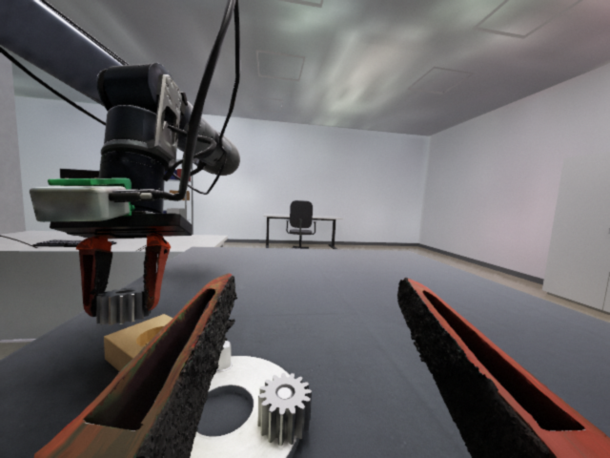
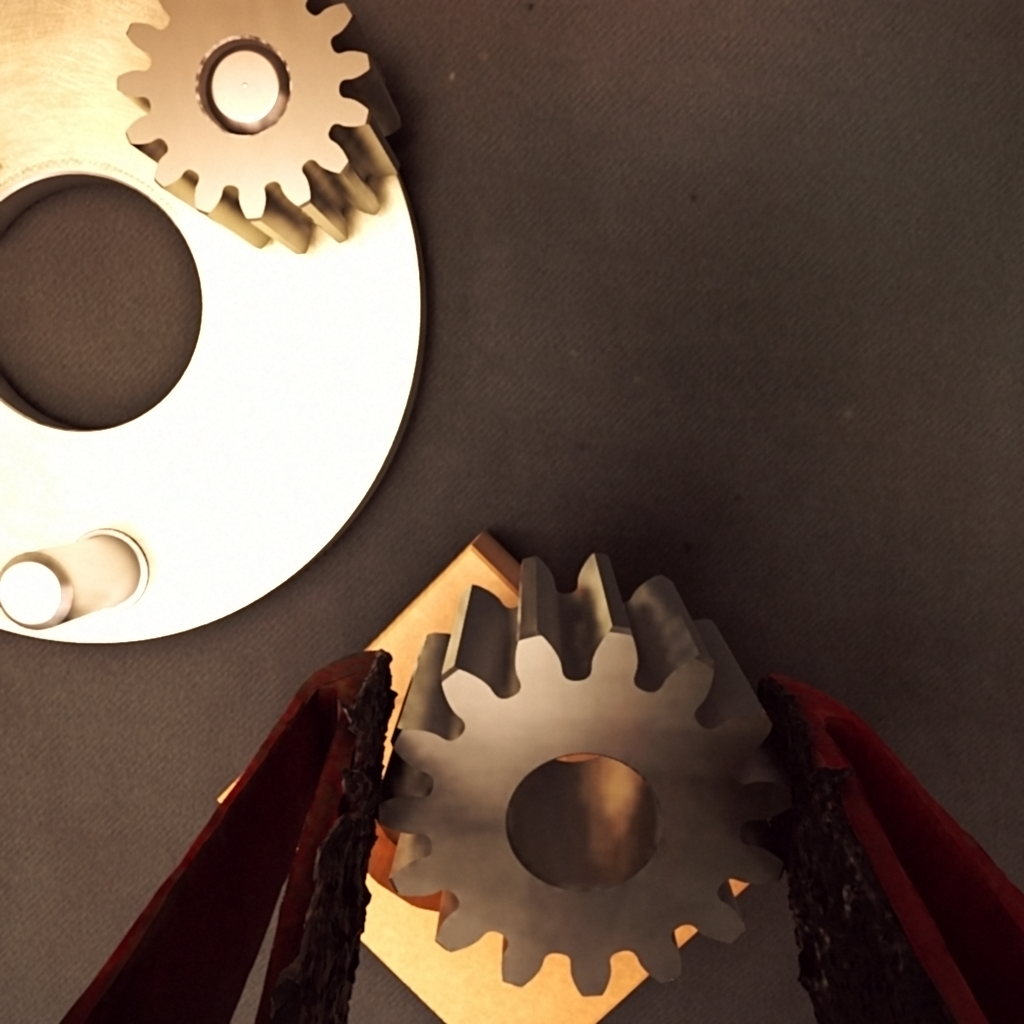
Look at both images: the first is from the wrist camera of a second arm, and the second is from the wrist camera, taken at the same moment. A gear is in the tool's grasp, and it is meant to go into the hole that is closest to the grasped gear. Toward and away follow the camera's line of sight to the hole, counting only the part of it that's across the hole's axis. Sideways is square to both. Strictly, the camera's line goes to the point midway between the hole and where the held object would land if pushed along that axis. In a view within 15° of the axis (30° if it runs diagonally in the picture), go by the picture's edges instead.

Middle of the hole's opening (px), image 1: (159, 335)
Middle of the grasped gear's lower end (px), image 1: (125, 317)
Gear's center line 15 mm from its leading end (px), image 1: (125, 302)
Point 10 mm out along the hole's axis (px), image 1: (158, 327)
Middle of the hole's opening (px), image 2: (456, 800)
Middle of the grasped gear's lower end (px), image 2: (572, 707)
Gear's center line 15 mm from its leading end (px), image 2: (578, 769)
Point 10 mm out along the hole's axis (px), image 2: (449, 826)
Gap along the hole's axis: 38 mm
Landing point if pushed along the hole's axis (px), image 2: (568, 639)
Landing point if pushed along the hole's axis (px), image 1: (126, 353)

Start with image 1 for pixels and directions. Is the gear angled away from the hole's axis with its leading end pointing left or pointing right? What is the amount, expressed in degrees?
2° left

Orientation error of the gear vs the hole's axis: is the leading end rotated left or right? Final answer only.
Left

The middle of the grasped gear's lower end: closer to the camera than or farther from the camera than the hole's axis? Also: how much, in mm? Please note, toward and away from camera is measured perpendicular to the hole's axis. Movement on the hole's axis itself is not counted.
21 mm closer

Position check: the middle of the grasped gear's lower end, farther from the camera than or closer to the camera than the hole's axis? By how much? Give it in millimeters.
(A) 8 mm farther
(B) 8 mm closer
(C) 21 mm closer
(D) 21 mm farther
C

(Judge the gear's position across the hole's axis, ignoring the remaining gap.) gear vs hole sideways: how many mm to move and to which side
29 mm, right

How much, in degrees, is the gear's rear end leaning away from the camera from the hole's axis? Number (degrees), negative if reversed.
9

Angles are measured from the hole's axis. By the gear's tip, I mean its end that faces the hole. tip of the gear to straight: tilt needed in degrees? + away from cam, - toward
+9°
